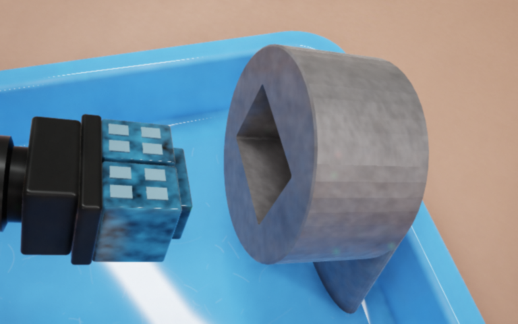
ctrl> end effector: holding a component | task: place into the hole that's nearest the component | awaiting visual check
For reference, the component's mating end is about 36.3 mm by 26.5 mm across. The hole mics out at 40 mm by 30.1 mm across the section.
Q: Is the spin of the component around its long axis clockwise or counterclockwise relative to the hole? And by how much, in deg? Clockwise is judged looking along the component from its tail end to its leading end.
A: 7 degrees counterclockwise
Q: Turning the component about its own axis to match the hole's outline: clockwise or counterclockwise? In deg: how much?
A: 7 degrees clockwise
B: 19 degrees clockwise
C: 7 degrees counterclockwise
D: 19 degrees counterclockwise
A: A
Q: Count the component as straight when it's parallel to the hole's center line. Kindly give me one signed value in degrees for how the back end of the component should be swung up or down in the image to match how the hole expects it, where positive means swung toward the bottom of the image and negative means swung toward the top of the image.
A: +3°
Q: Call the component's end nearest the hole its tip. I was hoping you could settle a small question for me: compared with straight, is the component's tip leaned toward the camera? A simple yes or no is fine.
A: Yes
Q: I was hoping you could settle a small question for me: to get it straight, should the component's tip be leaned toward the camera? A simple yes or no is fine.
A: No
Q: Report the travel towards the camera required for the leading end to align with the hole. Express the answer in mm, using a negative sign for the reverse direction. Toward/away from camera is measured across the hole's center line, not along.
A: -7.5
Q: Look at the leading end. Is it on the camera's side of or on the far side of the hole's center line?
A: Camera's side
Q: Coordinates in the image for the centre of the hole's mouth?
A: (260, 154)
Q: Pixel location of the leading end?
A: (182, 193)
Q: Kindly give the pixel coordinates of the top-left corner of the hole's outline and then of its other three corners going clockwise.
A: (262, 82), (292, 176), (258, 225), (235, 136)
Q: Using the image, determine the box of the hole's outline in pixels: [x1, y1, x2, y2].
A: [235, 82, 292, 225]
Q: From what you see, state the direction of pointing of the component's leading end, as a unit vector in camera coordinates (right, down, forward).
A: [0.92, 0.08, 0.37]
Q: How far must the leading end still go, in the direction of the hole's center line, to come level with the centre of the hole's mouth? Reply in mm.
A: 29.9 mm
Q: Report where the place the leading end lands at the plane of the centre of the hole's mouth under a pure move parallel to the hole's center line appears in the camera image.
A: (269, 193)
